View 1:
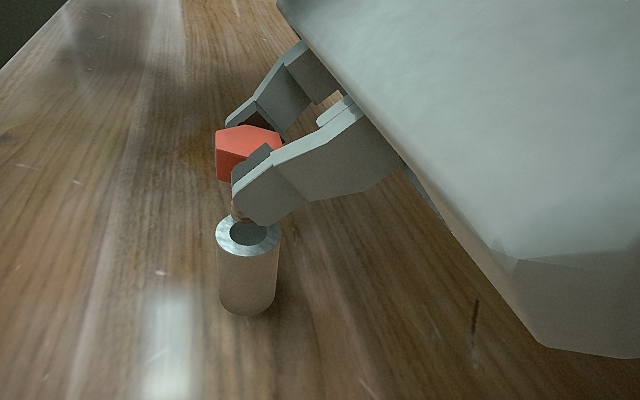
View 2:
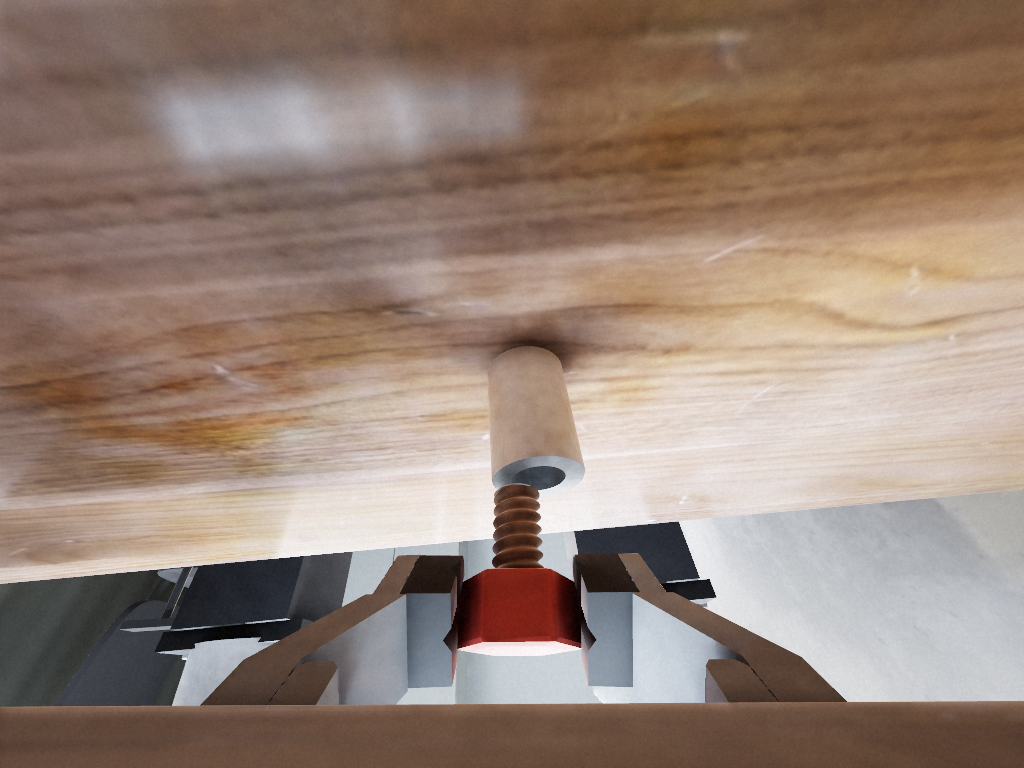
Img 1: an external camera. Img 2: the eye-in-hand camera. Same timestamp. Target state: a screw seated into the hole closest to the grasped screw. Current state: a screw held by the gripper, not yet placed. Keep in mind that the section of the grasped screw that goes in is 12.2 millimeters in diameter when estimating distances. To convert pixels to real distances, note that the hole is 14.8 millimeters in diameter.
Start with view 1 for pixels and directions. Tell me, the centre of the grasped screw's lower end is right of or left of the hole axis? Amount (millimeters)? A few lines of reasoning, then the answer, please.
Leading end at (246, 215), hole at (248, 232)
Gap along the axis ≈ 3.0 mm
Pushed straight in, it lands at (246, 221)
Its miss has a component of 2.3 px left
Scale that way ≈ 2.53 px/mm
Offset = 2.3 / 2.53 = 0.9 mm
=> left, 0.9 mm
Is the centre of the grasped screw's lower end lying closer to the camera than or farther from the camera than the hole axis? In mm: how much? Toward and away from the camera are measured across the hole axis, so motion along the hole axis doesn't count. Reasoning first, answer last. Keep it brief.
View 1: leading end at (246, 215), hole at (248, 232)
View 2: leading end at (516, 491), hole at (538, 479)
Let g be the gap along the axis, d the offset away from view 1's camera, and s the offset to the right in view 1
s ≈ -0.9 mm
In view 1 it looks 6.5 mm out along the axis: 0.71 g + 0.71 d = 6.5
In view 2 it looks 2.6 mm out along the axis: 0.91 g - 0.08 d - 0.42 s = 2.6
Solving: g = 3.0 mm, d = 6.2 mm
=> farther, 6.2 mm
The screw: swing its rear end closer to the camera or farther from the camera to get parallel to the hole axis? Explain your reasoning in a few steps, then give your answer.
If it were straight, the screw would be seen about 47° from end-on
It's seen about 52° from end-on
Its rear end leans 52 - 47 = 5° farther from the camera, so its leading end points closer to the camera
=> closer
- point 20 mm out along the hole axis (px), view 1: (249, 193)
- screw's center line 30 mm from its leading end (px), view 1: (249, 150)
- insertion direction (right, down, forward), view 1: [-0.14, 0.76, 0.63]
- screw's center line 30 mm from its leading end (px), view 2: (518, 625)
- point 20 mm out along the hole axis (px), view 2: (549, 557)
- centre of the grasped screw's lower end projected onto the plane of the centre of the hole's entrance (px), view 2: (515, 481)
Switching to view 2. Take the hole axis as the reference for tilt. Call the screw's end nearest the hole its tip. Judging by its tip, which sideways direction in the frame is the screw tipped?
Right
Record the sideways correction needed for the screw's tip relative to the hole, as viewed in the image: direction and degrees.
Left, 4°
